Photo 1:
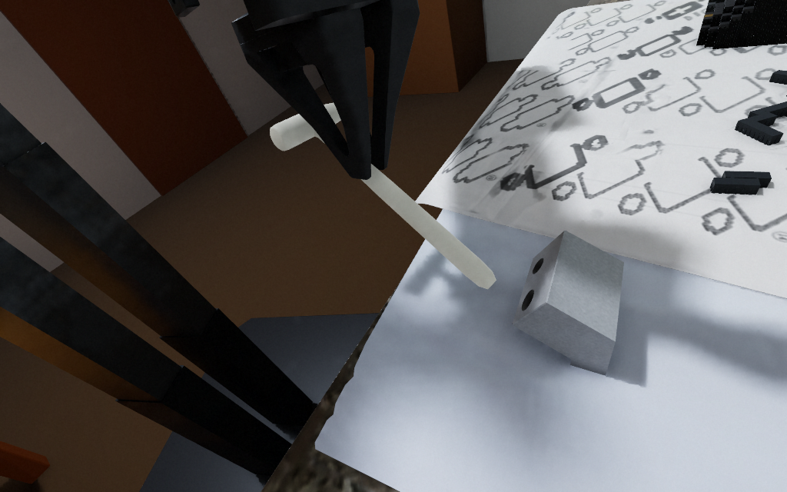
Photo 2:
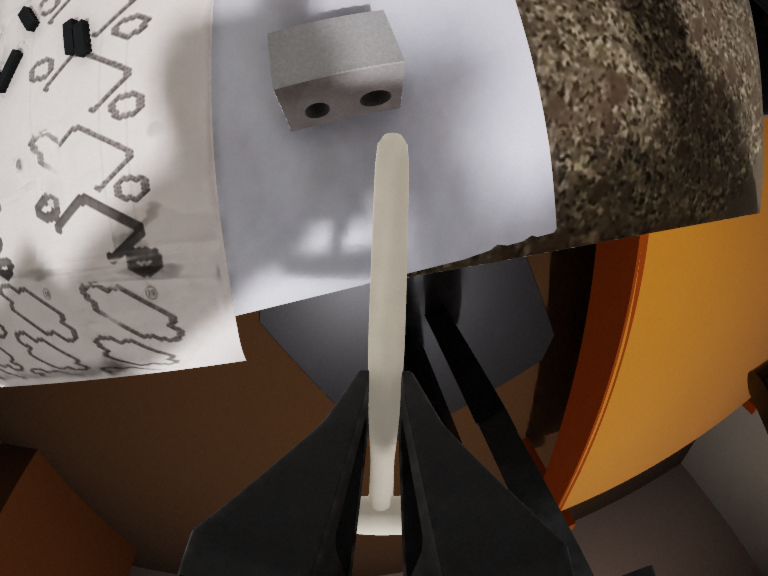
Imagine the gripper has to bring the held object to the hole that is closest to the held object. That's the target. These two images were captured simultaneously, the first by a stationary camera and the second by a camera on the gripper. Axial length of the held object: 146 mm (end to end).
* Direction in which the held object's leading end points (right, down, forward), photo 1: [0.71, 0.67, -0.22]
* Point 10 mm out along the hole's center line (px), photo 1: (510, 289)
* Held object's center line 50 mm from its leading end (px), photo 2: (389, 265)
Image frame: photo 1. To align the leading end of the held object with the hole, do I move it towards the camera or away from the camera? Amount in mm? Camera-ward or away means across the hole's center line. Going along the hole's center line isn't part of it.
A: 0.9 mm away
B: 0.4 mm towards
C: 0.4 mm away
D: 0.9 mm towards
A
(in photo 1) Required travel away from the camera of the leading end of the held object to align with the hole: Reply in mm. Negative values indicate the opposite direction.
0.9
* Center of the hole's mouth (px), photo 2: (375, 98)
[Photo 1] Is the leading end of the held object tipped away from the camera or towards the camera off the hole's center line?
Towards
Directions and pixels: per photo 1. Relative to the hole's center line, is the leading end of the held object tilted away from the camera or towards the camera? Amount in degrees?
Towards, 9.0°
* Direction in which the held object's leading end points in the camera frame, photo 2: [0.03, -0.99, 0.13]
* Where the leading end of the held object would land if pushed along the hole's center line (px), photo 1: (526, 304)
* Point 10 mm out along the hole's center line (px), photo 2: (381, 117)
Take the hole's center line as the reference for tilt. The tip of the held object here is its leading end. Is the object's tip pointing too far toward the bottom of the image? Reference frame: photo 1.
Yes
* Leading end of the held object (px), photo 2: (392, 136)
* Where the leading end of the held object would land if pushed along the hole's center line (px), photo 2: (381, 98)
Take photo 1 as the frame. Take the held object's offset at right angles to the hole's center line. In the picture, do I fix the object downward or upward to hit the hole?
Fix it upward in the picture.
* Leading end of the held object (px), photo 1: (492, 284)
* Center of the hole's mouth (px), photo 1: (527, 300)
